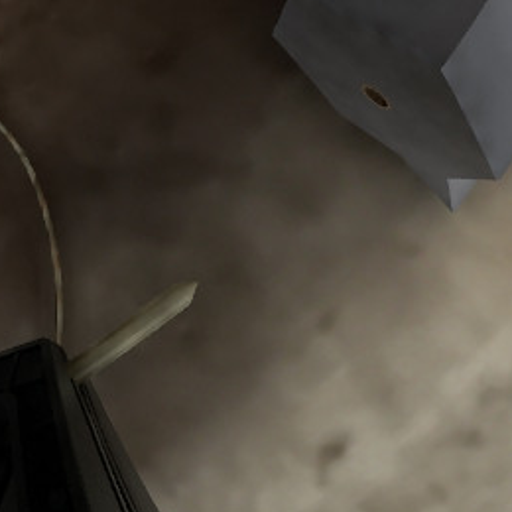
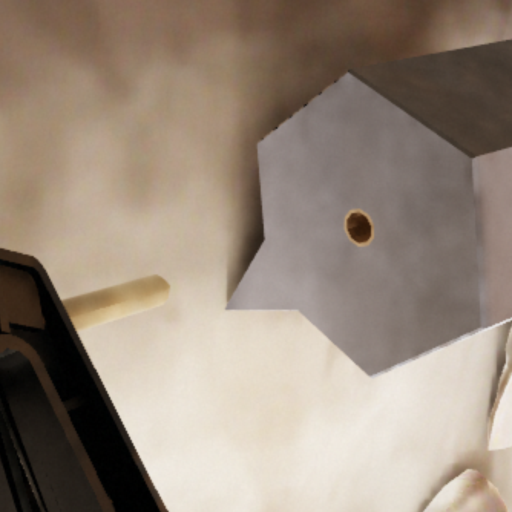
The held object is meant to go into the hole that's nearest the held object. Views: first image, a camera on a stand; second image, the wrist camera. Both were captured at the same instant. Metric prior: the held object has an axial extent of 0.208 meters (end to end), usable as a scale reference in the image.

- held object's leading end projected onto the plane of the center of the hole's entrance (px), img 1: (367, 81)
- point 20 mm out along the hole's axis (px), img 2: (261, 257)
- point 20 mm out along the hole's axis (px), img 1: (296, 195)
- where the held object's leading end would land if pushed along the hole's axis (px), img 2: (379, 222)
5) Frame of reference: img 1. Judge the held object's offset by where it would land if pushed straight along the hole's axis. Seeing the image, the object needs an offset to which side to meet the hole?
The right
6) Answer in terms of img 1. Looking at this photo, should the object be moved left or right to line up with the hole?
It should be moved right.
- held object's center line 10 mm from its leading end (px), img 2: (119, 300)
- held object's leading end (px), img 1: (198, 281)
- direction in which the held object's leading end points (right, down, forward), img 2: [0.65, -0.09, 0.75]
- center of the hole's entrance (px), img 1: (376, 97)
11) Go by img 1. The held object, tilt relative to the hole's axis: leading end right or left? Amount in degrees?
right, 10 deg
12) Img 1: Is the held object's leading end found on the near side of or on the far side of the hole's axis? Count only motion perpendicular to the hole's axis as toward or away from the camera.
near side
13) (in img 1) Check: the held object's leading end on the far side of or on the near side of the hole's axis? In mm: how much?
near side, 3 mm
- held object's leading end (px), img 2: (170, 285)
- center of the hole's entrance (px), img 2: (359, 227)
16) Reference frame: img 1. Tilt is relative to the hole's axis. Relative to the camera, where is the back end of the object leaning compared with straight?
Toward the camera
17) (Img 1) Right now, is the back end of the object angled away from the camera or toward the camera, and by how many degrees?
Toward the camera, 11 degrees
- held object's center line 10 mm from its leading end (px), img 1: (144, 321)
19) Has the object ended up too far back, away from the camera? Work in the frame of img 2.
No
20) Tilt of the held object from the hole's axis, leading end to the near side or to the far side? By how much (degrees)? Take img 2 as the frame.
far side, 15 deg
